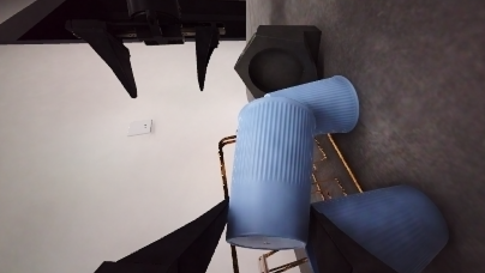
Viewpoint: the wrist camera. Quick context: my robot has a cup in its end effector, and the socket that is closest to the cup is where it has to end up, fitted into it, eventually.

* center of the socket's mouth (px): [276, 73]
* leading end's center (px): [277, 124]
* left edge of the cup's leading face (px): [237, 120]
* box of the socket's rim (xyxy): [248, 47, 303, 95]
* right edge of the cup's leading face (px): [314, 128]

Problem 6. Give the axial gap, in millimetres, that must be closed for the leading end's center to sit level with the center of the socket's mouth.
Hard to tell at this size: about 84 to 114 mm. A closer look would settle it.
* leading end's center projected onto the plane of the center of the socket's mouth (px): [282, 70]
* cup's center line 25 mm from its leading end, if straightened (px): [275, 143]

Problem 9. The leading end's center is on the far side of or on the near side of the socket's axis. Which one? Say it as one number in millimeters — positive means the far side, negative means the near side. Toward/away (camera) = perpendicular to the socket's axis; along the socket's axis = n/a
-7.8

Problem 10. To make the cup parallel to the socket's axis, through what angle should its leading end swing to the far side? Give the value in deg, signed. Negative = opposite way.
2

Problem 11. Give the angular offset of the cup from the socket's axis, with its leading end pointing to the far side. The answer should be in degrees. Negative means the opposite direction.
-2
